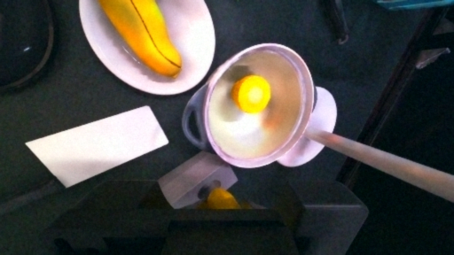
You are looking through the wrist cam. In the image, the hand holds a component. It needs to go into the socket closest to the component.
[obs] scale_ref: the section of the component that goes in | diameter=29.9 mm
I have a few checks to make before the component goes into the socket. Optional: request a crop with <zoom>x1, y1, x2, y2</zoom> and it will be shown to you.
<zoom>170, 140, 270, 240</zoom>
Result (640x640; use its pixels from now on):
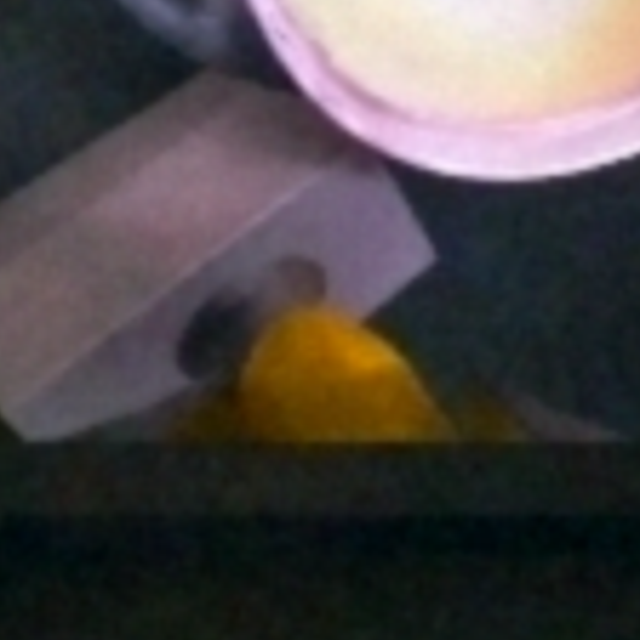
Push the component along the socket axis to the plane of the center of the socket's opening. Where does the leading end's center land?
(278, 289)
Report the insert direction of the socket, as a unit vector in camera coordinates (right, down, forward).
[-0.52, -0.49, 0.70]
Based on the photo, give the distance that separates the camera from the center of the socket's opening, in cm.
18.0 cm
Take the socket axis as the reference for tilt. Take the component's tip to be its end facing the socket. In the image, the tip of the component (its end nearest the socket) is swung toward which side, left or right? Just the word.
right
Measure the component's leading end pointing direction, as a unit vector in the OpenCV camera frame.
[-0.33, -0.56, 0.76]
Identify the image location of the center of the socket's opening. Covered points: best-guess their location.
(255, 320)
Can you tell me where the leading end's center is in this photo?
(293, 316)
